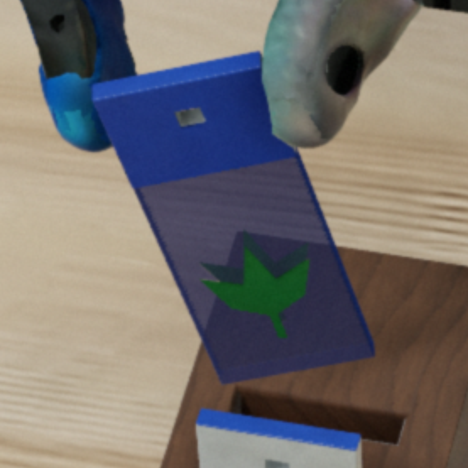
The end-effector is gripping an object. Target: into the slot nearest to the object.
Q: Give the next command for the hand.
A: Swing the object's back end 12 degrees to the right and 3 degrees further from the camera, pivoting on its bottom. Turn it 16 degrees clockwise, as seen from its back end. Shift the object 2.9 mm to the right. Then slide it straight in.
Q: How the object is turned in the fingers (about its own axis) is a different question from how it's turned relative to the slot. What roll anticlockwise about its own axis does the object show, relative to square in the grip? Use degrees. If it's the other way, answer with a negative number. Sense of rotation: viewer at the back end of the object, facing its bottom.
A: 15
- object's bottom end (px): (297, 364)
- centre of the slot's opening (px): (318, 415)
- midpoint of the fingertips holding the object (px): (186, 180)
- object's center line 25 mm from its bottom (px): (259, 274)
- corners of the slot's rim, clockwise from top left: (238, 386), (407, 413), (399, 444), (228, 416)
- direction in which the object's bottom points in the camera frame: [0.28, 0.55, 0.79]
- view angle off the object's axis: 38 degrees
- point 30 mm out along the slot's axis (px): (312, 297)
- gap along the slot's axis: 13.4 mm
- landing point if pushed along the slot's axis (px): (300, 415)
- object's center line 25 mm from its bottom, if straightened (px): (292, 263)
